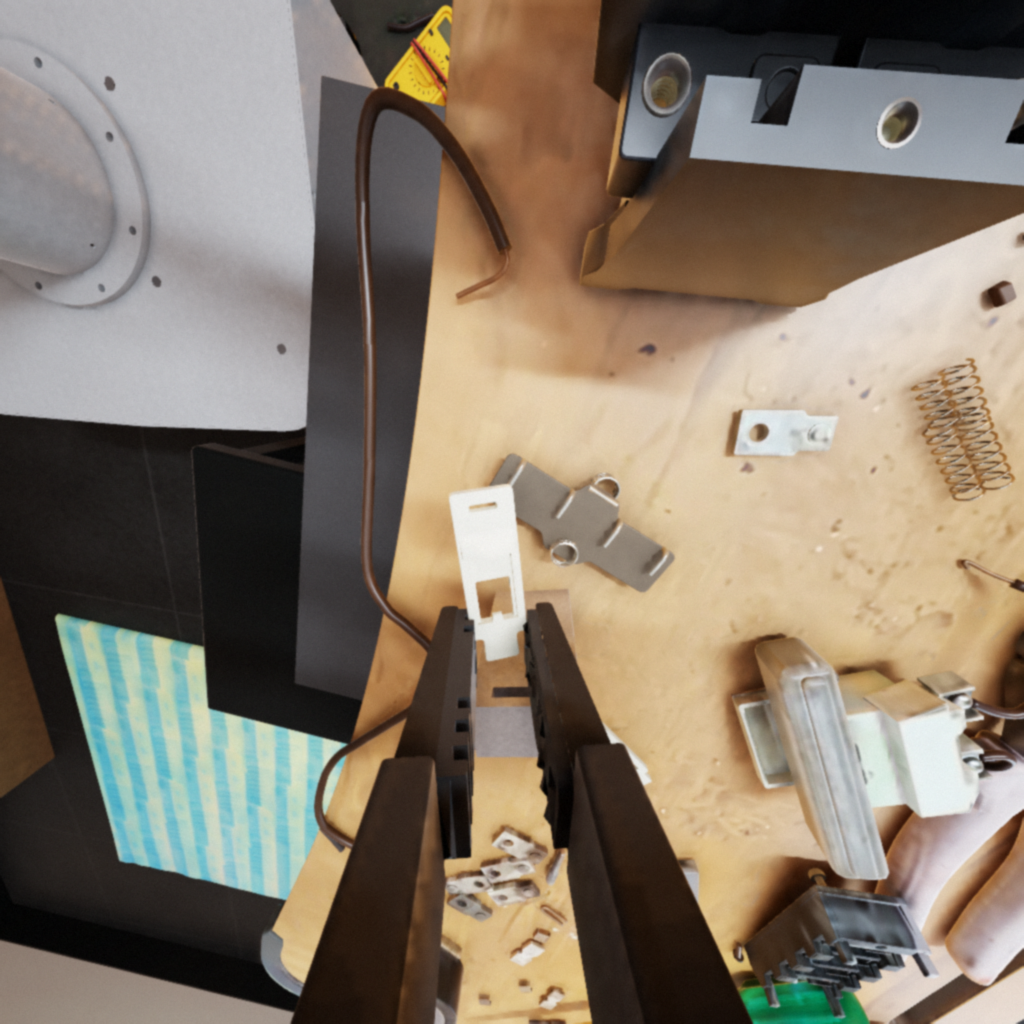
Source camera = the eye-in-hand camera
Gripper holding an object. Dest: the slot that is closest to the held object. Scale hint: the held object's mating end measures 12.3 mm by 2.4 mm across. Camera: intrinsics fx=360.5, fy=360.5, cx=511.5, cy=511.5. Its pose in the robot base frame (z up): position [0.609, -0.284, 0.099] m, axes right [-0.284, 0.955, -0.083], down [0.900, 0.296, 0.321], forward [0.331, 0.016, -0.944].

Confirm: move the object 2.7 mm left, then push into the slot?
No. That move goes the wrong way. Roll the object 16° clockwise, as seen from its rear end. Shift the object 2.7 mm right. Then guide it straight in.
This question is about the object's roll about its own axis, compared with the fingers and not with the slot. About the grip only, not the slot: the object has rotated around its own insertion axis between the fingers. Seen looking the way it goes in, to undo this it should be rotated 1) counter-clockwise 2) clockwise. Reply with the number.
2
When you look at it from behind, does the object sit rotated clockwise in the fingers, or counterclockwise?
counterclockwise
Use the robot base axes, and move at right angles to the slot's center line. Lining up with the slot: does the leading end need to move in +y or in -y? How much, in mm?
+y, 2.4 mm
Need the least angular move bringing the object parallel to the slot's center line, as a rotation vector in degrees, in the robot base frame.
[0, -1, 0]
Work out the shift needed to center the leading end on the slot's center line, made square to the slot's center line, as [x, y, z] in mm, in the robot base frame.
[-1.0, 2.4, -0.7]
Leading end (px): (502, 655)
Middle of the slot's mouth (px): (519, 691)
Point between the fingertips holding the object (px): (497, 636)
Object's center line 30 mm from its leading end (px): (486, 533)
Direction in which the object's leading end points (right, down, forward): [0.10, 0.94, 0.32]
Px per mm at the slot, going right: 4.2
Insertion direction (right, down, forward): [0.10, 0.94, 0.31]
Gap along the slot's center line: 11.3 mm
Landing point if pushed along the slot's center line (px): (507, 694)
